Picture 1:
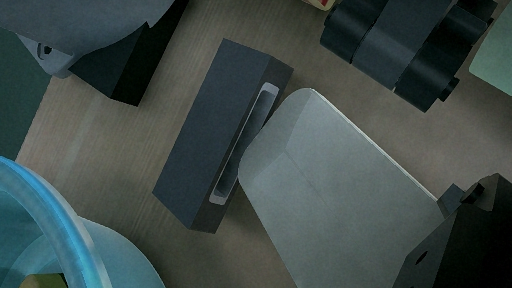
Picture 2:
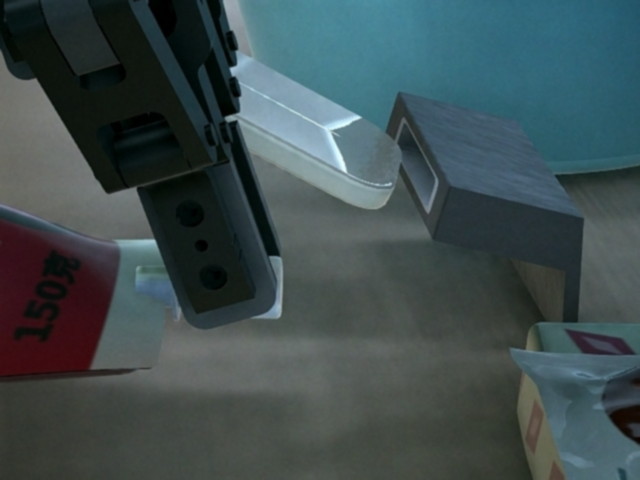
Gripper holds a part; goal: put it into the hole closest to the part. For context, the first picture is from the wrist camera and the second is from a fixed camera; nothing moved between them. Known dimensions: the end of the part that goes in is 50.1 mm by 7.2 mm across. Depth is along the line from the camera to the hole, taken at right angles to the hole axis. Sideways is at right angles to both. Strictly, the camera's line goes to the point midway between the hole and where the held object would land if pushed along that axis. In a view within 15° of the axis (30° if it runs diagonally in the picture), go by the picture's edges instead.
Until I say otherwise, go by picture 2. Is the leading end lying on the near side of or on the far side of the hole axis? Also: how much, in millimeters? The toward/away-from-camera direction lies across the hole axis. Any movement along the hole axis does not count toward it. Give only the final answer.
near side, 11.1 mm
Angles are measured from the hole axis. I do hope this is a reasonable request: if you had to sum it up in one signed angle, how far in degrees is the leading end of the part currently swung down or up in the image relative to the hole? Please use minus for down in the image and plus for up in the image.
-15°
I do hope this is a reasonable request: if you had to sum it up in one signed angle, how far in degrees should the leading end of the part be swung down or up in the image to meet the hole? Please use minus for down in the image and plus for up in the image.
+15°
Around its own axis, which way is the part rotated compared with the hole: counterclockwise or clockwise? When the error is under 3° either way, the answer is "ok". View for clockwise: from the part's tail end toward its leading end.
clockwise
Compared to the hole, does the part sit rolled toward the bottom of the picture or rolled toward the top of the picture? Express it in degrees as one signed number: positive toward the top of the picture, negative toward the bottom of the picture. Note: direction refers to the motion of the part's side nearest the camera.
-5
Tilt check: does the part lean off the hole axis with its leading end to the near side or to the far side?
near side
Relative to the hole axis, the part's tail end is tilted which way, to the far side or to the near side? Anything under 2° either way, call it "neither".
far side
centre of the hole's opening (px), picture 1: [243, 144]
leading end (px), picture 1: [269, 127]
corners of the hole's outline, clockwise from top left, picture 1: [262, 88], [275, 95], [226, 198], [211, 194]
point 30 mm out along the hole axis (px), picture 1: [286, 171]
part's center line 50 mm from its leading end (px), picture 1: [320, 191]
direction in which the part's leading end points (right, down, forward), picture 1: [-0.33, -0.48, 0.81]
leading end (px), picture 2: [394, 179]
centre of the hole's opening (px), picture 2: [415, 163]
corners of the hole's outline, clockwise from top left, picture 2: [404, 120], [436, 179], [426, 209], [395, 148]
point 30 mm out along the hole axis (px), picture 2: [313, 138]
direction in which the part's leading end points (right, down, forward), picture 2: [0.88, 0.47, 0.08]
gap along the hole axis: 7.6 mm
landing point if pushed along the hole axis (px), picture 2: [420, 185]
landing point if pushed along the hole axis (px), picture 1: [259, 121]
